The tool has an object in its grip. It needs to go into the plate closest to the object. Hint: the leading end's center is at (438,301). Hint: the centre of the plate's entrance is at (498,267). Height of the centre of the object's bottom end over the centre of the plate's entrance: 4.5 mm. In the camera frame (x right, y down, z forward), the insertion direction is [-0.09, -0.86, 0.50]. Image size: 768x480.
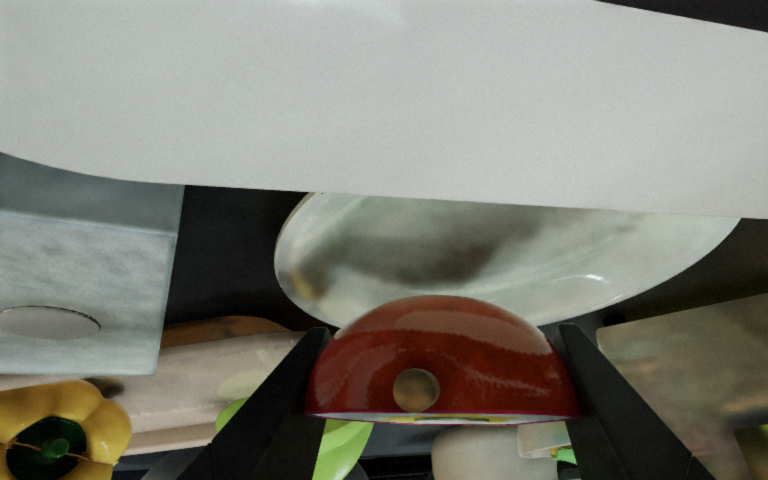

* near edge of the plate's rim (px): (490,129)
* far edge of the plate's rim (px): (501,330)
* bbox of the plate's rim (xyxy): [289, 121, 728, 335]
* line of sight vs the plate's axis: 66°
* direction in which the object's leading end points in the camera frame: [0.02, -0.92, 0.40]
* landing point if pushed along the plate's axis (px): (435,283)
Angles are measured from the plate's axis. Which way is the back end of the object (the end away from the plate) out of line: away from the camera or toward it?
Away from the camera
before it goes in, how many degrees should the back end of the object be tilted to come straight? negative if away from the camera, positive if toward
+5°
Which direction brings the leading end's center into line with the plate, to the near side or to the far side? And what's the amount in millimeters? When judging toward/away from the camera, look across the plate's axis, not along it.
near side, 3 mm
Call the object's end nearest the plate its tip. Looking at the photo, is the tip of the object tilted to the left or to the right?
To the right.
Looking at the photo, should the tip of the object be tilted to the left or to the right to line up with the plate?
To the left.
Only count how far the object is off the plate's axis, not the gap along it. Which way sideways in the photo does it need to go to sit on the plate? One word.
right
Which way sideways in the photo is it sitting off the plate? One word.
left
